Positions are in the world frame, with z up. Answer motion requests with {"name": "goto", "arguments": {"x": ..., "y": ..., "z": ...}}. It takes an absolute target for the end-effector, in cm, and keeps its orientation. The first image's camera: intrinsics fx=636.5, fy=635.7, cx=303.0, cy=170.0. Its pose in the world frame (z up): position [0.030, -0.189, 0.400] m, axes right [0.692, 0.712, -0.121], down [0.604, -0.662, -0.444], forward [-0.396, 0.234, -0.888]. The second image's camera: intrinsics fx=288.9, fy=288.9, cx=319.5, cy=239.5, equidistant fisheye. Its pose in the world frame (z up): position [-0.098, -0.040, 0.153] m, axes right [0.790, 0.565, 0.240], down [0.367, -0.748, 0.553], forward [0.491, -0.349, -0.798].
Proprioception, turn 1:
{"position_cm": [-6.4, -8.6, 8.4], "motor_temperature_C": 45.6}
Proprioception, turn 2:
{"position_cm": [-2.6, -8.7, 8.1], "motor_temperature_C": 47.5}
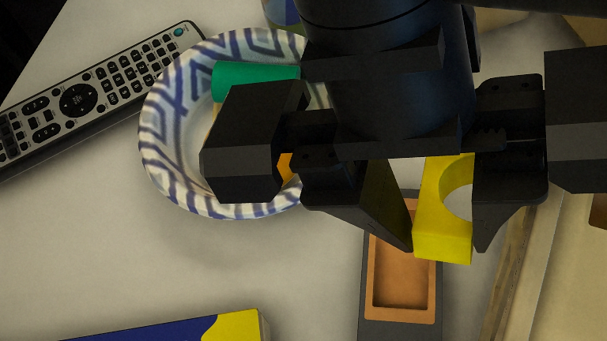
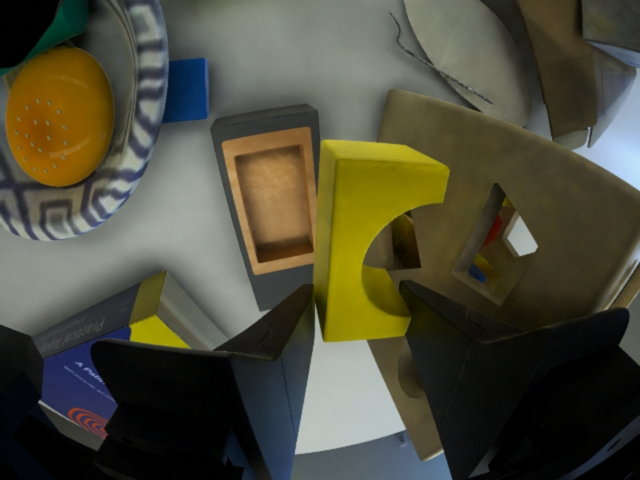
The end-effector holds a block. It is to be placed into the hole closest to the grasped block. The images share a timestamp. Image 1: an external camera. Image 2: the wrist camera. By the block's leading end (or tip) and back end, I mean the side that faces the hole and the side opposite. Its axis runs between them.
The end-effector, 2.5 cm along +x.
{"name": "goto", "arguments": {"x": -0.1, "y": -8.7, "z": 8.1}}
